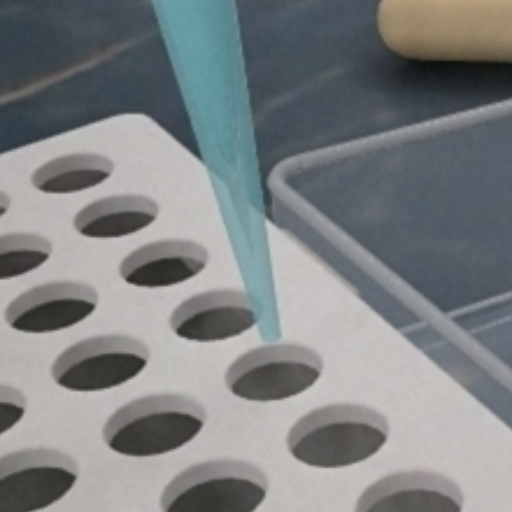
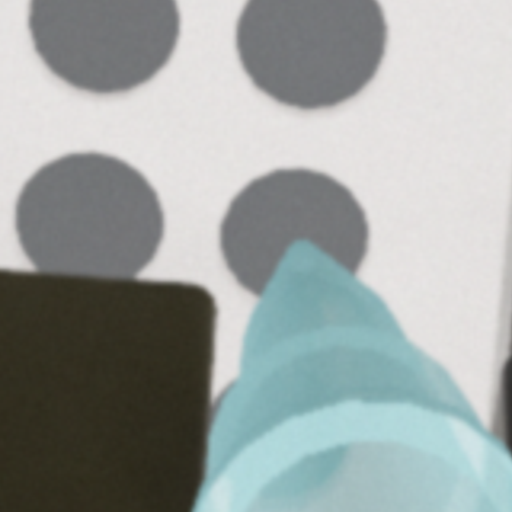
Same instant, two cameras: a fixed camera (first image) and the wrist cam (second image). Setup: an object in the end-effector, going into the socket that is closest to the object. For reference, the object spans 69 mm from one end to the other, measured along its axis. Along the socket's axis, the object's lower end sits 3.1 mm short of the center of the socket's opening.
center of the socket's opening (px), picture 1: [273, 370]
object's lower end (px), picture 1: [271, 338]
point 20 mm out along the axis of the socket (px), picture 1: [240, 160]
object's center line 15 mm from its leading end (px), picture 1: [233, 171]
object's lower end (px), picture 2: [302, 256]
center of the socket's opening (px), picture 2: [294, 243]
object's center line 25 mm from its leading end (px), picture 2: [317, 326]
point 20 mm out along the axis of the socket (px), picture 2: [304, 355]
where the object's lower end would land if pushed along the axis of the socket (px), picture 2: [301, 241]
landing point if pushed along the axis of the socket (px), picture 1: [276, 368]
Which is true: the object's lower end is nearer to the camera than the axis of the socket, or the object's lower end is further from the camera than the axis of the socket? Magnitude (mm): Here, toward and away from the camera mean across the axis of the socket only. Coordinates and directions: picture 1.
further, 0.2 mm
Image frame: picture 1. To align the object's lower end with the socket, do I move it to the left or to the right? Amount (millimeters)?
left, 0.2 mm
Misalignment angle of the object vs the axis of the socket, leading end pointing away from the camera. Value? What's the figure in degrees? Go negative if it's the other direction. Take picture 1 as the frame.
-7
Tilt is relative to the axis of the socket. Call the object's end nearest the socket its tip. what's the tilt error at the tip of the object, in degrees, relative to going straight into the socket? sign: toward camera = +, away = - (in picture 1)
+7°
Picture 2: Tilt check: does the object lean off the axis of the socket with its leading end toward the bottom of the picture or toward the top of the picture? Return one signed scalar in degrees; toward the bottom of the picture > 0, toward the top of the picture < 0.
+8
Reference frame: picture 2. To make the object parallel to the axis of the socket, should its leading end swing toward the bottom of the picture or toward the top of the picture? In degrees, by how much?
up, 8°
